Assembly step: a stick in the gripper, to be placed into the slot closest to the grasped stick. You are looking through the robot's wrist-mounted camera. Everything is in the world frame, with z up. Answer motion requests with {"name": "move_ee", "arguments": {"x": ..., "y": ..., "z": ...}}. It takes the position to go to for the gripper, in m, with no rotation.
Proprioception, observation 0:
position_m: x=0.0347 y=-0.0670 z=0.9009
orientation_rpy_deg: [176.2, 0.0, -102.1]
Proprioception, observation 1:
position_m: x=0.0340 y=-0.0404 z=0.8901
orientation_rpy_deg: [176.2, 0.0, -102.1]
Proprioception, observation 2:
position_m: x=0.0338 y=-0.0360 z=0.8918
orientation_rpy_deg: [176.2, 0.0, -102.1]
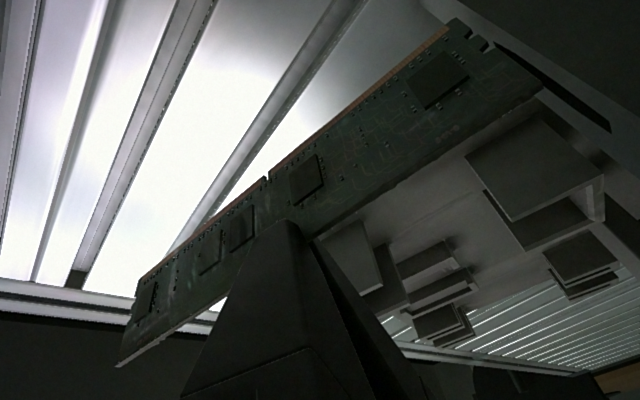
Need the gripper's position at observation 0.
x=0.0347 y=-0.0670 z=0.9009
